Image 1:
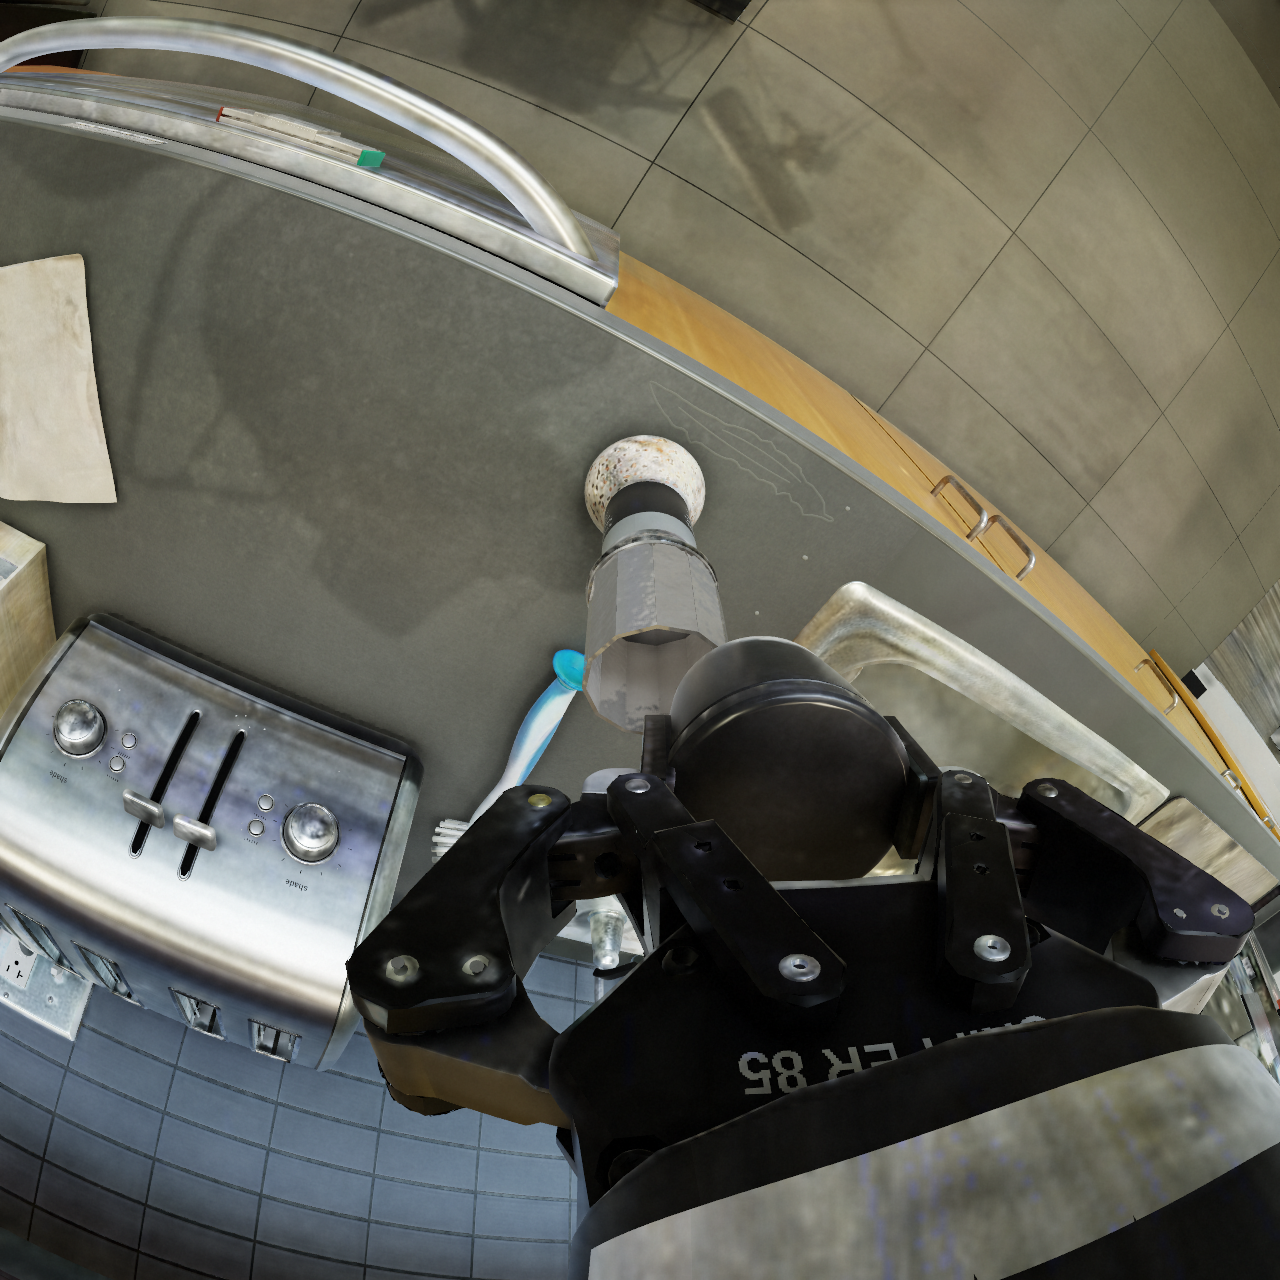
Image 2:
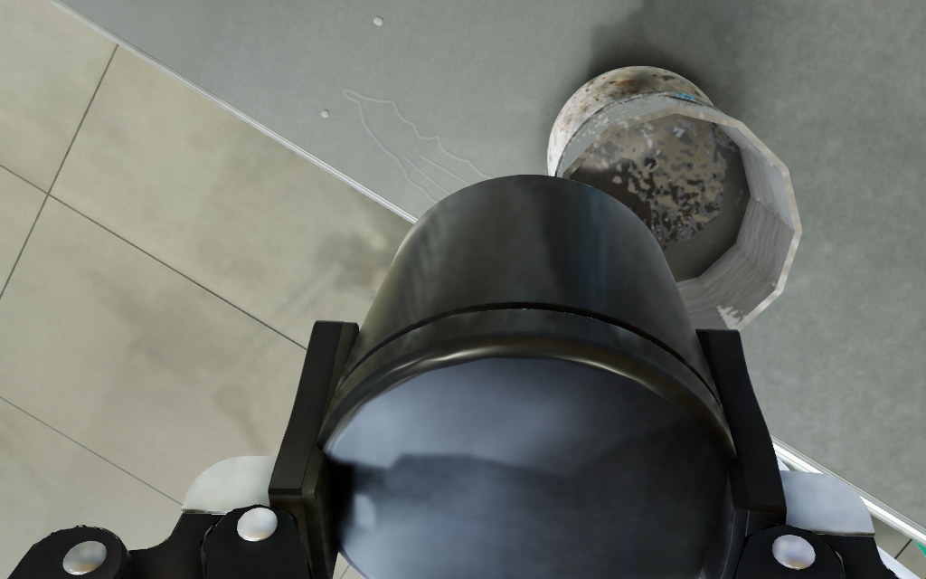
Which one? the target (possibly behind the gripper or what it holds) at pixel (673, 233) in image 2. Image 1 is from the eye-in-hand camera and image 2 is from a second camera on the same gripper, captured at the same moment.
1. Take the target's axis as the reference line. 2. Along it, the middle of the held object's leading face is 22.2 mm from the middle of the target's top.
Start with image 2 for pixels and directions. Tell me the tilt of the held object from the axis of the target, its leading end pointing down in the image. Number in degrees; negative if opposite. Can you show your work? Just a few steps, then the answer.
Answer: Leading end at (528, 294)
50 mm back along its center line: (527, 503)
If it were straight, that would be at (511, 389)
The difference has a component of 122.5 px down in the image
At about 6.87 px/mm, that's 122.5 / 6.87 = 17.8 mm
Its back end leans asin(17.8 / 50) = 21° that way, so its leading end points up in the image
=> -21
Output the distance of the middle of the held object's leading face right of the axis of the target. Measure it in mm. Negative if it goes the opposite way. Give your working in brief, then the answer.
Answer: Leading end at (528, 294), target at (673, 233)
Gap along the axis ≈ 22.2 mm
Pushed straight on, it lands at (533, 267)
Its miss has a component of 138.3 px left
Scale that way ≈ 5.02 px/mm
Offset = 138.3 / 5.02 = 27.5 mm
=> -27.5
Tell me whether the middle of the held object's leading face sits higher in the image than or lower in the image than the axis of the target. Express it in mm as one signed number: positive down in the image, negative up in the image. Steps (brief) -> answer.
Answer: Leading end at (528, 294), target at (673, 233)
Gap along the axis ≈ 22.2 mm
Pushed straight on, it lands at (533, 267)
Its miss has a component of 36.5 px down in the image
Scale that way ≈ 4.87 px/mm
Offset = 36.5 / 4.87 = 7.5 mm
=> 7.5
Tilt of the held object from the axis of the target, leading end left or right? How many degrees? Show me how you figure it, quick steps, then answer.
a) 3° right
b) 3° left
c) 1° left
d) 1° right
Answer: Leading end at (528, 294)
50 mm back along its center line: (527, 503)
If it were straight, that would be at (511, 389)
The difference has a component of 16.1 px right
At about 7.41 px/mm, that's 16.1 / 7.41 = 2.2 mm
Its back end leans asin(2.2 / 50) = 3° that way, so its leading end points left
=> b
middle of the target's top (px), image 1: (658, 685)
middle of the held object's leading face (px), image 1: (756, 716)
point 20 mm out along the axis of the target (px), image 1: (661, 731)
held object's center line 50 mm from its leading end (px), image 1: (785, 811)
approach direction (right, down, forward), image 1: [-0.02, -0.63, 0.77]
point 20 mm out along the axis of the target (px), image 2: (684, 255)
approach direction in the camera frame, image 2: [0.11, -0.25, 0.96]
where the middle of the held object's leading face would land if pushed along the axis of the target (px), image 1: (745, 666)
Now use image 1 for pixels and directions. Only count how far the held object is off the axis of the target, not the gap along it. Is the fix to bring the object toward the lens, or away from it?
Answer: Away from the lens, 3.3 mm.
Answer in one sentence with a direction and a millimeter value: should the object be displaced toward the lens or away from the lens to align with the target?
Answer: It should be displaced 3.3 mm away from the lens.
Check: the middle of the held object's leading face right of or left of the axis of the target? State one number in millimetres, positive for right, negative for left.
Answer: 28.4
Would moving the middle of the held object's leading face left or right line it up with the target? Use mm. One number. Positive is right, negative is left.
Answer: -28.4
